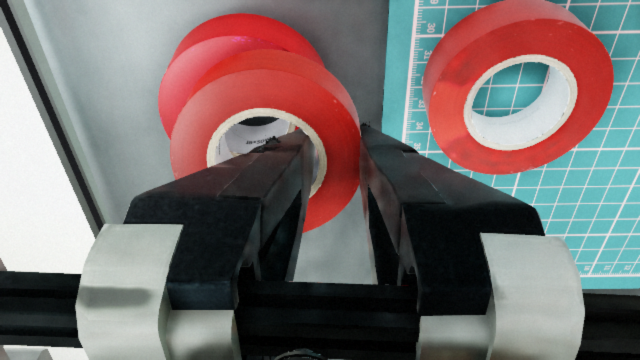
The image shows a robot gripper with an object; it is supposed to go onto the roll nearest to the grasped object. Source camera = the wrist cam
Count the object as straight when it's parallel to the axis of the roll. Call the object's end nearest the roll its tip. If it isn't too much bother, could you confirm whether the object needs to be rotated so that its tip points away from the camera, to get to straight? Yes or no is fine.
No

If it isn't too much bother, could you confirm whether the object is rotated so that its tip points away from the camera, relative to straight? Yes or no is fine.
Yes

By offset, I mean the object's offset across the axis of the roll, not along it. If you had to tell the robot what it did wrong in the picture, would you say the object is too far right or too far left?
I'd say it's too far right.

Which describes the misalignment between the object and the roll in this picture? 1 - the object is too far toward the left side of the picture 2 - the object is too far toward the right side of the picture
2
